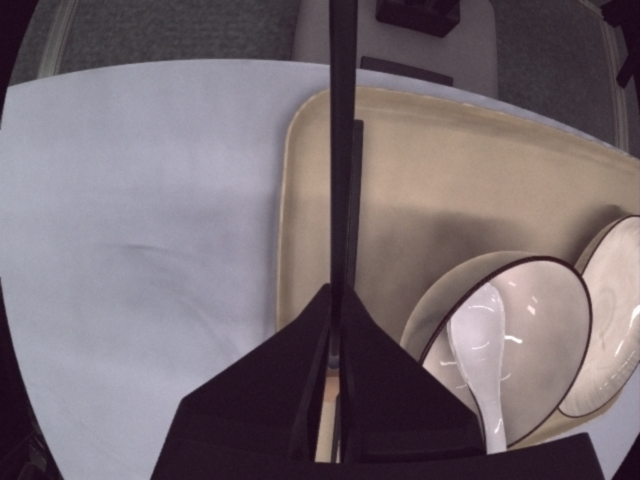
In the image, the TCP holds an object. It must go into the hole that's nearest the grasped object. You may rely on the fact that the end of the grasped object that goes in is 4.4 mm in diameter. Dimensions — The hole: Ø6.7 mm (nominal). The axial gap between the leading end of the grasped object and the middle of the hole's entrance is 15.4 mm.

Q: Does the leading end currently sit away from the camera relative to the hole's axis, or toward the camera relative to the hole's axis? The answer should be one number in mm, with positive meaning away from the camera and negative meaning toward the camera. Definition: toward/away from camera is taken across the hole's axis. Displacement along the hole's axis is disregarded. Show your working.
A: Leading end at (334, 352), hole at (333, 363)
Gap along the axis ≈ 15.4 mm
Pushed straight in, it lands at (329, 368)
Its miss has a component of 6.1 px toward the camera
Scale that way ≈ 1.88 px/mm
Offset = 6.1 / 1.88 = 3.2 mm
Final answer: -3.2
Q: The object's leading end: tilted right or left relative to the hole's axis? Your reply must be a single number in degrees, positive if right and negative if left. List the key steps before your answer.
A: Leading end at (334, 352)
50 mm back along its center line: (337, 274)
If it were straight, that would be at (357, 274)
The difference has a component of 18.9 px left
At about 3.29 px/mm, that's 18.9 / 3.29 = 5.7 mm
Its tail end leans asin(5.7 / 50) = 7° that way, so its leading end points right
Final answer: 7
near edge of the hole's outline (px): (331, 369)
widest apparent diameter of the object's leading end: 10 px
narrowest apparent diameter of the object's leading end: 9 px
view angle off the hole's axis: 28°
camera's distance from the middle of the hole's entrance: 15.3 cm
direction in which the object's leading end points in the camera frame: [0.02, 0.75, 0.66]
